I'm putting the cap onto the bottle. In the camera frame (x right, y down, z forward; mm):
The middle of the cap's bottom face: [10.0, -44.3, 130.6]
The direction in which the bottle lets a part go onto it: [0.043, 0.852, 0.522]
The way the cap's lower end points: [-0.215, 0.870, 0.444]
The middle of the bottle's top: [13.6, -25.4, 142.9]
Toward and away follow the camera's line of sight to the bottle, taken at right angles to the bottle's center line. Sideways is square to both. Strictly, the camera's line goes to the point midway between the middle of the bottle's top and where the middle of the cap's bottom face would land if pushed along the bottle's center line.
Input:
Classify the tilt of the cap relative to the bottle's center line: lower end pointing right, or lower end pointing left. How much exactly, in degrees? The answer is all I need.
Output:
14 degrees left
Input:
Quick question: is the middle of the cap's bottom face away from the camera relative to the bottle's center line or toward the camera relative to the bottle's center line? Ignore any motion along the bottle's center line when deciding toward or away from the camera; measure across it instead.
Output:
Toward
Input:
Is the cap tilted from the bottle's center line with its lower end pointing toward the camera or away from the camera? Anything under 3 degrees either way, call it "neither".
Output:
Toward
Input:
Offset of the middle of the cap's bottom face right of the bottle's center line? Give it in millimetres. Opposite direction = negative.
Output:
-2.6
